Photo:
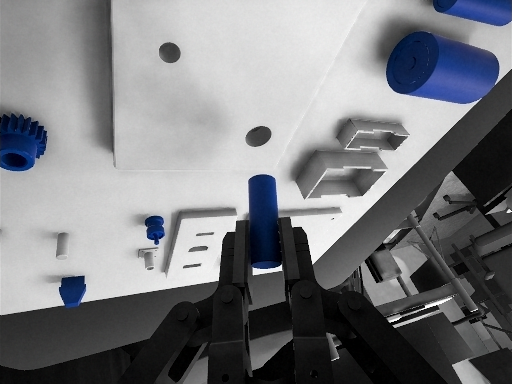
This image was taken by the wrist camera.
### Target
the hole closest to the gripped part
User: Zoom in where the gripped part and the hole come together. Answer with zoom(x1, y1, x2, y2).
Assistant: zoom(160, 120, 350, 310)
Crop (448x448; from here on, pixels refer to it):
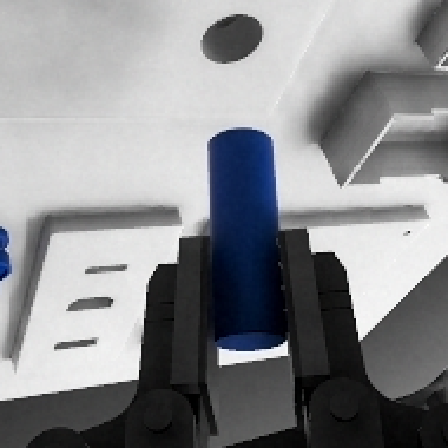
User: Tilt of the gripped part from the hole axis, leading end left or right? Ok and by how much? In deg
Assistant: Right, 16°
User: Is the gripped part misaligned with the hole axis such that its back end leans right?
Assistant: No
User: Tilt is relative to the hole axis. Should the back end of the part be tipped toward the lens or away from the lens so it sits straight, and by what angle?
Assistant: Toward the lens, 3°
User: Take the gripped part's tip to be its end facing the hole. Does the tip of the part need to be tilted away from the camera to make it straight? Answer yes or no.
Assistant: yes
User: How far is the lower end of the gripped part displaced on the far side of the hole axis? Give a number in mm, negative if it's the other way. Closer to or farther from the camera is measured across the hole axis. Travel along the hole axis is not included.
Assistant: 5
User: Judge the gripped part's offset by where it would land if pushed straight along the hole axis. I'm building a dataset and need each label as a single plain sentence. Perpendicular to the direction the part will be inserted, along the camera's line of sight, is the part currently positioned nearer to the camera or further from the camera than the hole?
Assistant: It is positioned further from the camera.
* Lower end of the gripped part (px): (240, 143)
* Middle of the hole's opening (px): (232, 39)
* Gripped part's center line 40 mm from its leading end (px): (248, 300)
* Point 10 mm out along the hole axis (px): (243, 66)
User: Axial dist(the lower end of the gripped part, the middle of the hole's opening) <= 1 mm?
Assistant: No
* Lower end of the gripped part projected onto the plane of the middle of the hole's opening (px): (209, 63)
